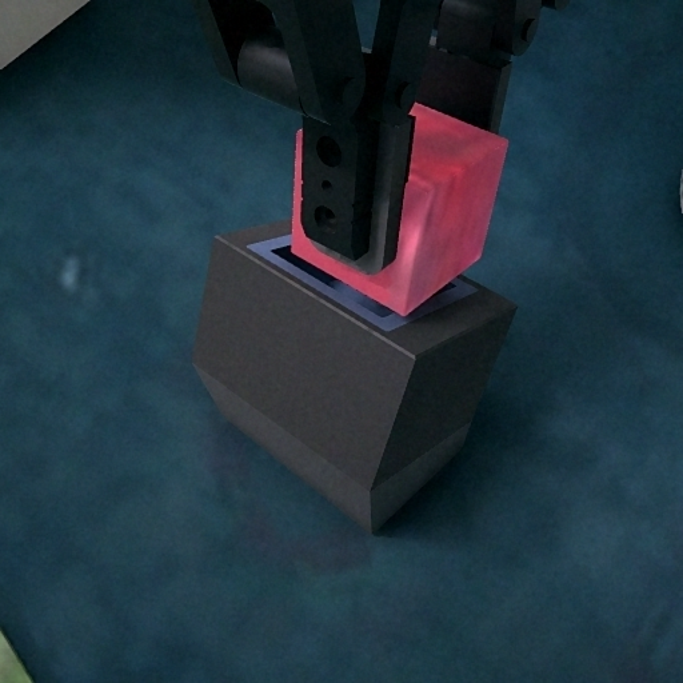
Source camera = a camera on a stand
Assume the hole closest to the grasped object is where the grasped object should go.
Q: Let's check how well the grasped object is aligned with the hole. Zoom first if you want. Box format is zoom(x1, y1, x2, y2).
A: zoom(210, 60, 610, 460)
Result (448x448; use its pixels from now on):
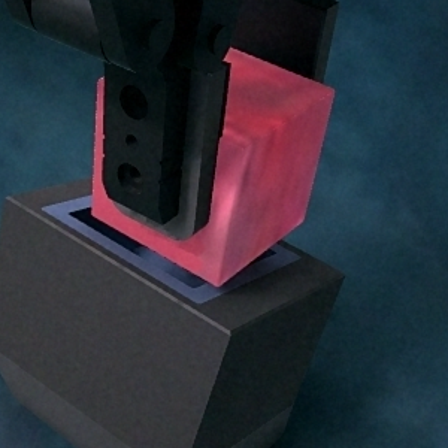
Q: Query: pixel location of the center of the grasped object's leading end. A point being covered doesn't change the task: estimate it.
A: [198, 218]
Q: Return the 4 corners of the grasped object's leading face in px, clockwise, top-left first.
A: [90, 215], [182, 160], [304, 221], [217, 288]
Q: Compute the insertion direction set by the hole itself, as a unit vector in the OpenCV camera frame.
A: [-0.24, 0.84, 0.49]
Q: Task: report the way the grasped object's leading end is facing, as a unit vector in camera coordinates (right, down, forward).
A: [-0.08, 0.74, 0.66]
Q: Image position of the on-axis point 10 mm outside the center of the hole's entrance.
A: [185, 195]
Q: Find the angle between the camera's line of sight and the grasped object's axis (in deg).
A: 55
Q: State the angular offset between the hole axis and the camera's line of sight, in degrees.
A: 66
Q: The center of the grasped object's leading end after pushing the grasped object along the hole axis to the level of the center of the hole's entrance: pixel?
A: [191, 242]
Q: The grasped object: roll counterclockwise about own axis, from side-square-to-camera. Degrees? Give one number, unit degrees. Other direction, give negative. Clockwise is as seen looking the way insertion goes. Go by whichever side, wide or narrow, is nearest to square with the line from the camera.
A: -32
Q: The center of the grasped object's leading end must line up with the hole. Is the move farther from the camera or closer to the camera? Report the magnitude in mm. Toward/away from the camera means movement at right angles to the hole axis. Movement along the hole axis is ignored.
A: 2.2 mm farther
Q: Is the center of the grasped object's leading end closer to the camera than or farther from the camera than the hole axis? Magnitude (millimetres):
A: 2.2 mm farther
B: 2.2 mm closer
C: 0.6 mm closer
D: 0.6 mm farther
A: B
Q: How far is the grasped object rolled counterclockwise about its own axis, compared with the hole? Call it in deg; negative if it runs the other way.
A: 1
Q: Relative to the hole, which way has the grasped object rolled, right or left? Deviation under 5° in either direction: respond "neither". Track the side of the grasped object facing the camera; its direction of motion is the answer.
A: neither
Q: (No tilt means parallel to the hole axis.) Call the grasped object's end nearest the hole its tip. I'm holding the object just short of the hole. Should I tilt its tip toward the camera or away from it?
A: Toward the camera.
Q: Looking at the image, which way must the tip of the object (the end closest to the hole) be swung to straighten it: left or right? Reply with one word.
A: left
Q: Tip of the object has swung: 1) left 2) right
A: 2
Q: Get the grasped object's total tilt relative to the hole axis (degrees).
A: 15
